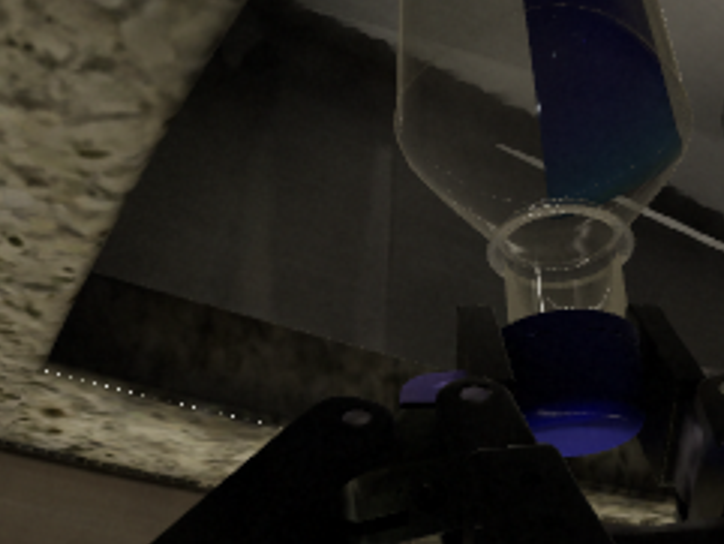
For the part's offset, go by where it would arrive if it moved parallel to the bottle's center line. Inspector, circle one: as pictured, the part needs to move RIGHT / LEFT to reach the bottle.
Right
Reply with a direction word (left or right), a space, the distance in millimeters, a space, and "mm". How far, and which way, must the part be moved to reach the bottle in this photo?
right 1.5 mm
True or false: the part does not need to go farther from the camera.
False
